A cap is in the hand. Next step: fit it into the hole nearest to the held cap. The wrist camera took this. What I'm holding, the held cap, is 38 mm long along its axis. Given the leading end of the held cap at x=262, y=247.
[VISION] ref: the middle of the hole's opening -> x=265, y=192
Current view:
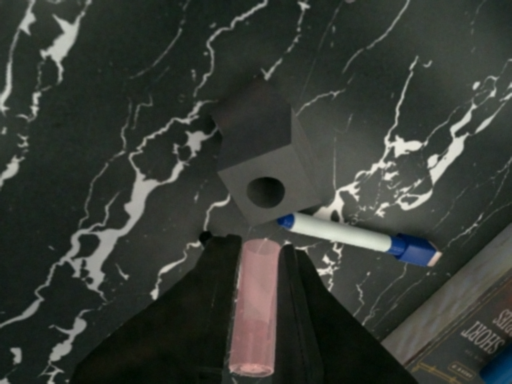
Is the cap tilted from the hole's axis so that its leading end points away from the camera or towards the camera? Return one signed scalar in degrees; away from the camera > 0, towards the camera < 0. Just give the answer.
-22
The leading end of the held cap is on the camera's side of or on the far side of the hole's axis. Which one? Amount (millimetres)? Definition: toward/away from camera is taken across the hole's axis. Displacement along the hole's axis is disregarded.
Far side, 2.8 mm
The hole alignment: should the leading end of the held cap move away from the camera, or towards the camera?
Towards
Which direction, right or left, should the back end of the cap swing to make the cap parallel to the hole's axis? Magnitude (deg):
Right, 1 deg
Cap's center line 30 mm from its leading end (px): x=254, y=340
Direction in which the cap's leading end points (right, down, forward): [0.08, -0.84, 0.54]
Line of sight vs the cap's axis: 63 deg
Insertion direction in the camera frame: [0.05, -0.58, 0.81]
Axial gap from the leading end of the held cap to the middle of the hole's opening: 25.7 mm
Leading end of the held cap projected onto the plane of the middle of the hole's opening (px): x=265, y=198
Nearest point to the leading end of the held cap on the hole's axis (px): x=262, y=240
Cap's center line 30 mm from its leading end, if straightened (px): x=257, y=320
